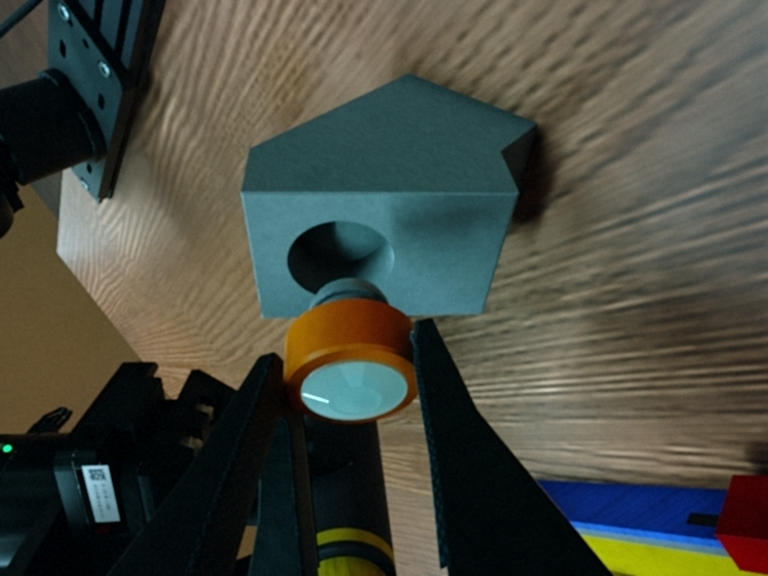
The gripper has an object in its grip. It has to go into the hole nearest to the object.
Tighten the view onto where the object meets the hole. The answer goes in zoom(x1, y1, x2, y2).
zoom(150, 10, 590, 450)
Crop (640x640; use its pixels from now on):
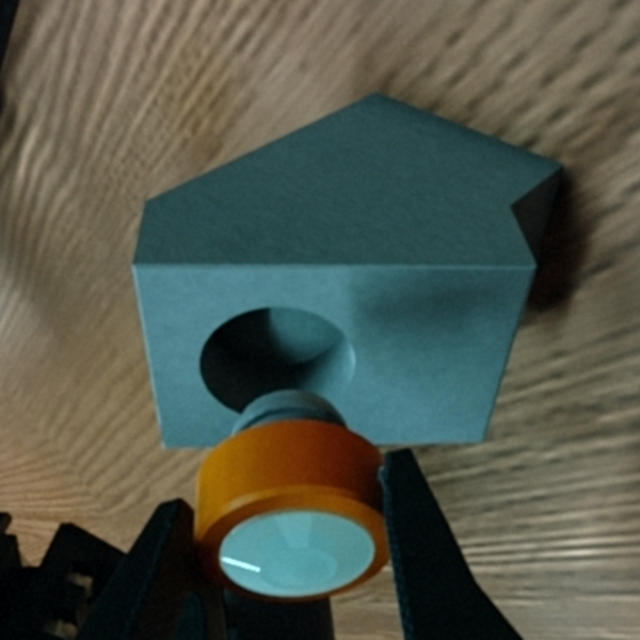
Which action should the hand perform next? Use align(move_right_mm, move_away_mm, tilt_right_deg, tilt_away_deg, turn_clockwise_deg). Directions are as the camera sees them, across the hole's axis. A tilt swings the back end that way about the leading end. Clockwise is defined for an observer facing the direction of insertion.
align(-2.1, 10.3, -1, 0, 0)
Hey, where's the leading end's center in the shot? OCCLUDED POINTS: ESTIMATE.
(290, 424)
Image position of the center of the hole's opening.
(277, 367)
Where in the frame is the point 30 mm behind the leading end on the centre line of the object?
(298, 569)
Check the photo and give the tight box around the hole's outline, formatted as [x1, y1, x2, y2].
[199, 306, 354, 420]
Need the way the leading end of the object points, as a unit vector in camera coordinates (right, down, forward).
[-0.09, -0.72, 0.69]
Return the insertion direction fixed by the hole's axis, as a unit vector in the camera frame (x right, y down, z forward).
[-0.08, -0.71, 0.69]
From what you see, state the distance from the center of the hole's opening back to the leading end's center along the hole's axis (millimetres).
26 mm
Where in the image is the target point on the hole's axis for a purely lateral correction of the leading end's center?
(280, 461)
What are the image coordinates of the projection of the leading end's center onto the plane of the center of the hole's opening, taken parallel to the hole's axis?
(286, 330)
